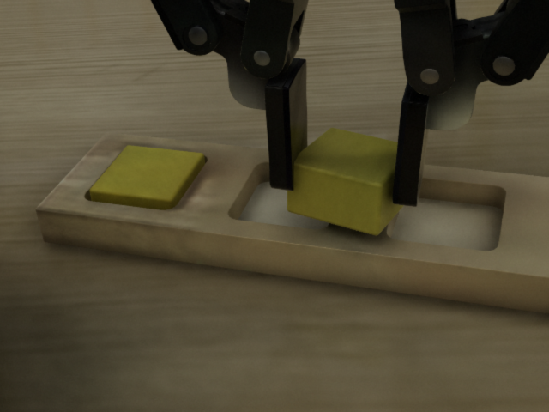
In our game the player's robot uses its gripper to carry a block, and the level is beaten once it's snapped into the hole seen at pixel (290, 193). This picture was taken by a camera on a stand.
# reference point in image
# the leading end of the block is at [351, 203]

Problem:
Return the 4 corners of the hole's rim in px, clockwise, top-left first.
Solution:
[258, 160], [352, 169], [326, 230], [224, 217]
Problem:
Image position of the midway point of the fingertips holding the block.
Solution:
[347, 187]
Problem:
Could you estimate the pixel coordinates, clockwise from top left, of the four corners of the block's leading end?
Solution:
[285, 212], [328, 174], [414, 195], [377, 237]
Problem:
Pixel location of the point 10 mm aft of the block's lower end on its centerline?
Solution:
[353, 175]
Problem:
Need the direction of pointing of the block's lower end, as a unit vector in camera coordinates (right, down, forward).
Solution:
[-0.01, 0.88, 0.48]
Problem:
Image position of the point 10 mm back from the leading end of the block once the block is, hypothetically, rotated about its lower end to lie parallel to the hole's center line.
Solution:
[351, 176]
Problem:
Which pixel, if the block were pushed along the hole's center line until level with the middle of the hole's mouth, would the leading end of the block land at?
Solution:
[351, 213]
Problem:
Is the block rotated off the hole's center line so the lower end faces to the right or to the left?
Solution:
left
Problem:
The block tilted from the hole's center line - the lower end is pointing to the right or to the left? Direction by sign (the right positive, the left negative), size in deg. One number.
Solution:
-4
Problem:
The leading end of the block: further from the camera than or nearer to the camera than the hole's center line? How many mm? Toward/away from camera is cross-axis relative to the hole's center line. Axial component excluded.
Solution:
nearer, 13.2 mm
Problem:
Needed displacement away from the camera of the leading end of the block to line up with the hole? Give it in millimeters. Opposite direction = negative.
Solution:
13.2
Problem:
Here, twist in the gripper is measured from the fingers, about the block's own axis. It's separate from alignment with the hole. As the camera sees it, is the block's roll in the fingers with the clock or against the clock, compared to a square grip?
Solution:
with the clock
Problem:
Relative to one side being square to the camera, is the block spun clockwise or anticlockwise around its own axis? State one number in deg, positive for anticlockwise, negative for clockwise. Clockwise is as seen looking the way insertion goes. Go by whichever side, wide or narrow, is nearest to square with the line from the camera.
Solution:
-23
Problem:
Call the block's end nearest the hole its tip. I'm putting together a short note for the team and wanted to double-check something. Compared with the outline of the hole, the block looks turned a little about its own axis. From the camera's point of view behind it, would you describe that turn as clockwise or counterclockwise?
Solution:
Clockwise
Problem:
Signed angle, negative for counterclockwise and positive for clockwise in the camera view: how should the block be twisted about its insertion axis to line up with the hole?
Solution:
-12°
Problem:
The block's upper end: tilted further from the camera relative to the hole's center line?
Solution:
yes
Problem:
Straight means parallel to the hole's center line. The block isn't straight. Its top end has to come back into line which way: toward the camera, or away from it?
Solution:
toward
